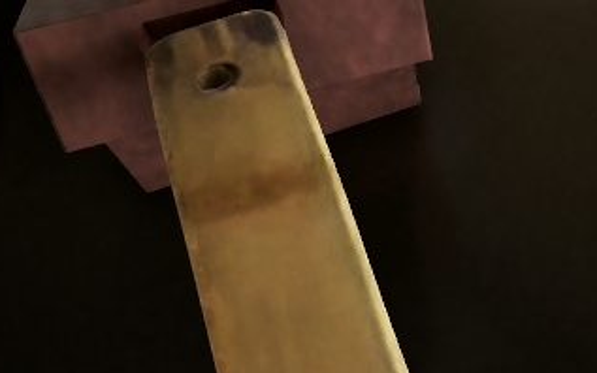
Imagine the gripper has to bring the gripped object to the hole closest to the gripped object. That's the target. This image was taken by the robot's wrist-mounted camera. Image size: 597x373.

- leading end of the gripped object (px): (212, 33)
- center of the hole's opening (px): (211, 31)
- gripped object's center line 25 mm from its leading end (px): (237, 119)
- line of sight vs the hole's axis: 14.8°

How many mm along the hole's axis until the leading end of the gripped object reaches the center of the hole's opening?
Unclear from nearly end-on: probably 0 to 15 mm. A side view would settle it.
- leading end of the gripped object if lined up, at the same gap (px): (212, 35)
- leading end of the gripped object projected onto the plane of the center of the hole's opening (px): (211, 28)

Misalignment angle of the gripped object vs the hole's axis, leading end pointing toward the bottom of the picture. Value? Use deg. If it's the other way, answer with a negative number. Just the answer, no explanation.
-17.9

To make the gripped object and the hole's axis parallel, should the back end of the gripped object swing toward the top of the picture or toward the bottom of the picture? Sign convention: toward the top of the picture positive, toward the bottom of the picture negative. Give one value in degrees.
17.9

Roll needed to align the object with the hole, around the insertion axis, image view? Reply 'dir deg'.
cw 2.6

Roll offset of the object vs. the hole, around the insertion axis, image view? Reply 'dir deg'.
ccw 2.6

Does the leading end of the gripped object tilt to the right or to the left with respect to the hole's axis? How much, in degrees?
4.3° left

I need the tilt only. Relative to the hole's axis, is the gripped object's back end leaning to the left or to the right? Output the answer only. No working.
right
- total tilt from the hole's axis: 18.4°
